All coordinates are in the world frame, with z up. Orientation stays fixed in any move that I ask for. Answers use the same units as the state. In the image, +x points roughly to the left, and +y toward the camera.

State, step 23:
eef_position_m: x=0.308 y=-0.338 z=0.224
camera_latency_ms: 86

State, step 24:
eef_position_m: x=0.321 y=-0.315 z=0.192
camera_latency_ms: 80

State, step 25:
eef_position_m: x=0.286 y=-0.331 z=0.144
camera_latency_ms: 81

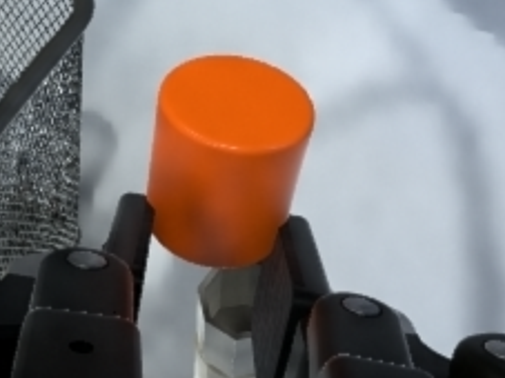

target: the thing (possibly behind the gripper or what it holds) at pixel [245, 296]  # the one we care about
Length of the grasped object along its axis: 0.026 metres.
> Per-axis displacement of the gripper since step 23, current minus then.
x=-0.022 y=0.007 z=-0.080
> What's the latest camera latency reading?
81 ms
